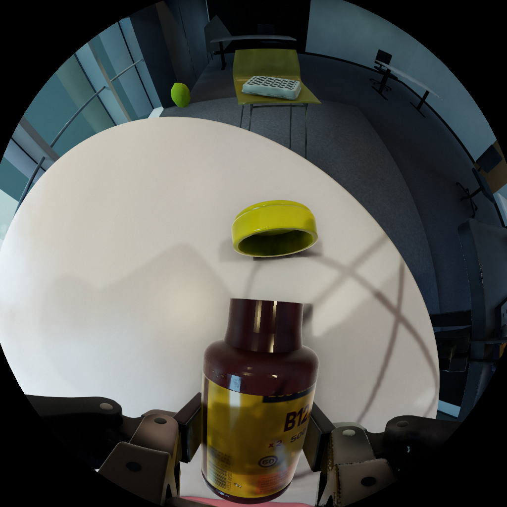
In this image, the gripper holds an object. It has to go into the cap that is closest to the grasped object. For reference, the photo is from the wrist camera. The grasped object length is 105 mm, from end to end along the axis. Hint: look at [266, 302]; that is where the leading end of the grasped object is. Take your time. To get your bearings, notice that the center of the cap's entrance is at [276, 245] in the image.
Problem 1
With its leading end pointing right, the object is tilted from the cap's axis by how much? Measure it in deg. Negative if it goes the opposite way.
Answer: 9
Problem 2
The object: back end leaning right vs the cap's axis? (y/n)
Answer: No
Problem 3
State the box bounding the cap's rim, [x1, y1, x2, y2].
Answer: [238, 229, 313, 255]
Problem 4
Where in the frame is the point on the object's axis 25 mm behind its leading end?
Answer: [261, 358]
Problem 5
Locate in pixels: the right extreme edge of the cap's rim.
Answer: [313, 241]
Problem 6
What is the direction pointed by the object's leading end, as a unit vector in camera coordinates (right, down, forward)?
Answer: [0.09, -0.95, 0.29]
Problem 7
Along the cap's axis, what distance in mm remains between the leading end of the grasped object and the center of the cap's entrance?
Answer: 26 mm
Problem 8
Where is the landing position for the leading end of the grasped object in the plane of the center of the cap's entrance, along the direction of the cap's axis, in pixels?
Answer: [261, 245]
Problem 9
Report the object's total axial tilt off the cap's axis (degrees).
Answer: 9
